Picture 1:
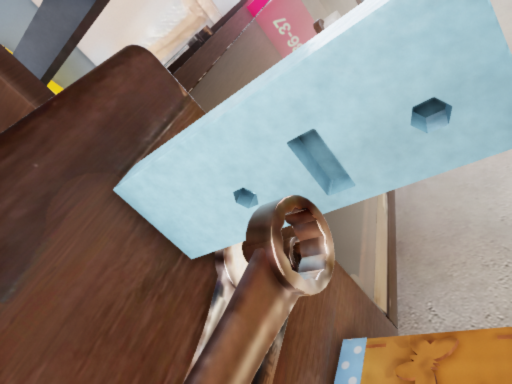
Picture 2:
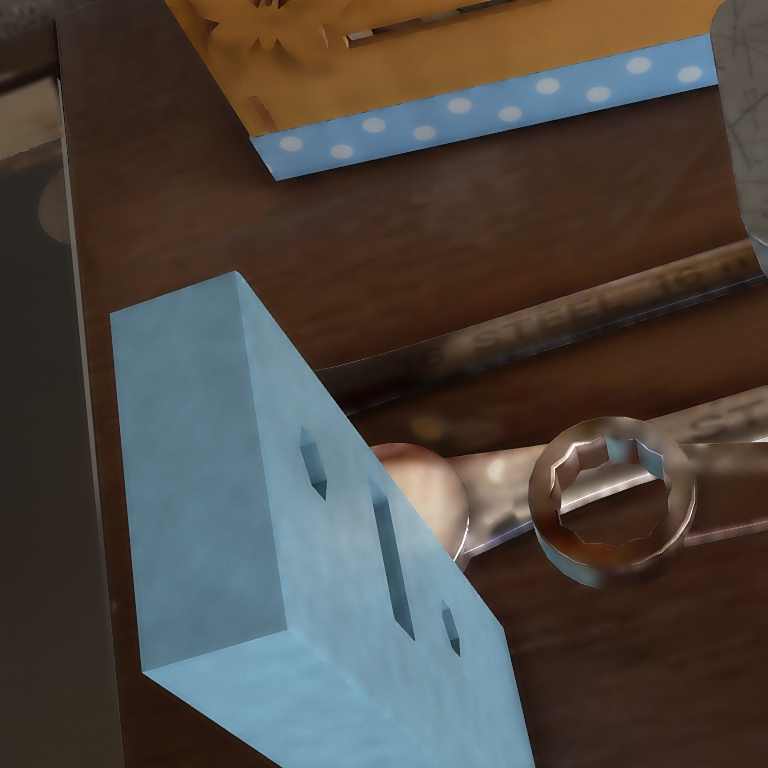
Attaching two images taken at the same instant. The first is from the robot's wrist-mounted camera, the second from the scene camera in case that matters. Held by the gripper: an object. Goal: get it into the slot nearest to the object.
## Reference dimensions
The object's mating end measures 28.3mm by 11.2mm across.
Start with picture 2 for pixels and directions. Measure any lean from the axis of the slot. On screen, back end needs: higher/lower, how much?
Higher, 10°

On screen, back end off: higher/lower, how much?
Lower, 10°

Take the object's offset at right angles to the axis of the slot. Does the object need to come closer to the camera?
Yes.
